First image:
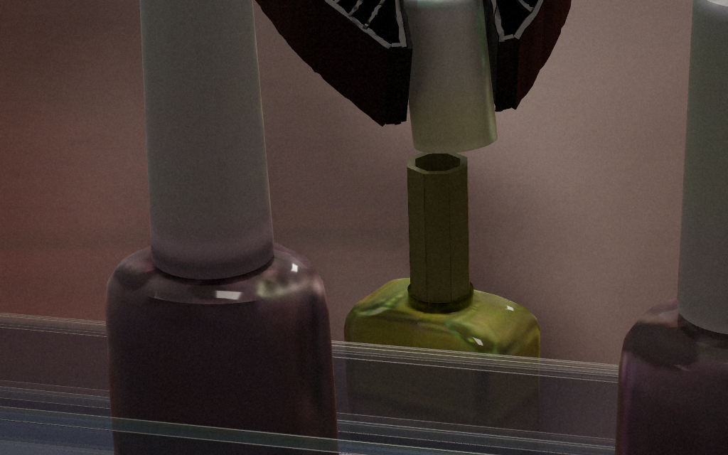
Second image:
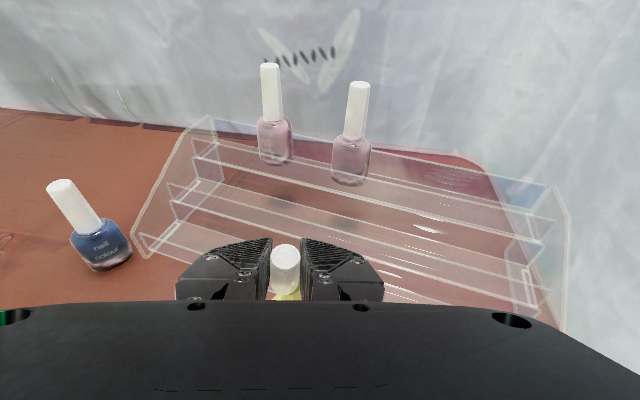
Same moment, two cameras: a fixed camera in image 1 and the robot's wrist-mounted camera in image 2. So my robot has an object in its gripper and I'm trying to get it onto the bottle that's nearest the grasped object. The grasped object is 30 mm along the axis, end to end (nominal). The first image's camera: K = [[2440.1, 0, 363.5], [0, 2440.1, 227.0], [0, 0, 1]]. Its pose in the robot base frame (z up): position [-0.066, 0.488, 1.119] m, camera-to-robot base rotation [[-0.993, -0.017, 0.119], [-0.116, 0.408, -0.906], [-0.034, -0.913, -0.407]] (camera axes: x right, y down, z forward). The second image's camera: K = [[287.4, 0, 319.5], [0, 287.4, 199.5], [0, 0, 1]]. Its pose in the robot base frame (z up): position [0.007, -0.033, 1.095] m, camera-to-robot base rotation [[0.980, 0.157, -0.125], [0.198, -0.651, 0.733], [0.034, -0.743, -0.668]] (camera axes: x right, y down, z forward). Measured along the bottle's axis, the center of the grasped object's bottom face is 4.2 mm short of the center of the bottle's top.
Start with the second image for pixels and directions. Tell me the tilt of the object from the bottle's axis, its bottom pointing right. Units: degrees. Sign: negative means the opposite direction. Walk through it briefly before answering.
Bottom at (284, 281)
30 mm back along its center line: (285, 256)
If it were straight, that would be at (281, 250)
The difference has a component of 3.2 px right
At about 1.94 px/mm, that's 3.2 / 1.94 = 1.6 mm
Its top leans asin(1.6 / 30) = 3° that way, so its bottom points left
=> -3
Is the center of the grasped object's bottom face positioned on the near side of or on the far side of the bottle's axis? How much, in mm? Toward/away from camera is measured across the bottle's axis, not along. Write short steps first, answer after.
The second image: bottom at (284, 281), bottle at (290, 285)
The first image: bottom at (455, 141), bottle at (437, 162)
Let g be the gap along the axis, d the offset away from the second image's camera, and s the offset to the right in the second image
s ≈ -3.4 mm
In the second image it looks 2.6 mm out along the axis: 0.52 g + 0.85 d + 0.02 s = 2.6
In the first image it looks 4.0 mm out along the axis: 0.92 g - 0.37 d - 0.1 s = 4.0
Solving: g = 4.2 mm, d = 0.6 mm
=> Far side, 0.6 mm
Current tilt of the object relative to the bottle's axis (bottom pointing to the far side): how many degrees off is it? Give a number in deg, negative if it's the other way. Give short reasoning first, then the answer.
If it were straight, the object would be seen about 32° from end-on
It's seen about 25° from end-on
Its top leans 32 - 25 = 7° to the near side, so its bottom points to the far side
=> 7
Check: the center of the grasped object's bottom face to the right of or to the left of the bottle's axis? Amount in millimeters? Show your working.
Bottom at (284, 281), bottle at (290, 285)
Gap along the axis ≈ 4.2 mm
Pushed straight on, it lands at (284, 285)
Its miss has a component of 5.8 px left
Scale that way ≈ 1.67 px/mm
Offset = 5.8 / 1.67 = 3.5 mm
=> Left, 3.5 mm
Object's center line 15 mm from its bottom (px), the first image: (447, 65)
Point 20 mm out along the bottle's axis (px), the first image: (435, 64)
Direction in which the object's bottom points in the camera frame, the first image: [0.12, 0.95, 0.30]
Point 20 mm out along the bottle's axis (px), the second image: (289, 266)
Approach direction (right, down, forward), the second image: [-0.03, 0.74, 0.67]
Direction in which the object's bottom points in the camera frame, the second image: [-0.11, 0.65, 0.75]
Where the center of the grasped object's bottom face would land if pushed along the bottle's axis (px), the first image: (455, 161)
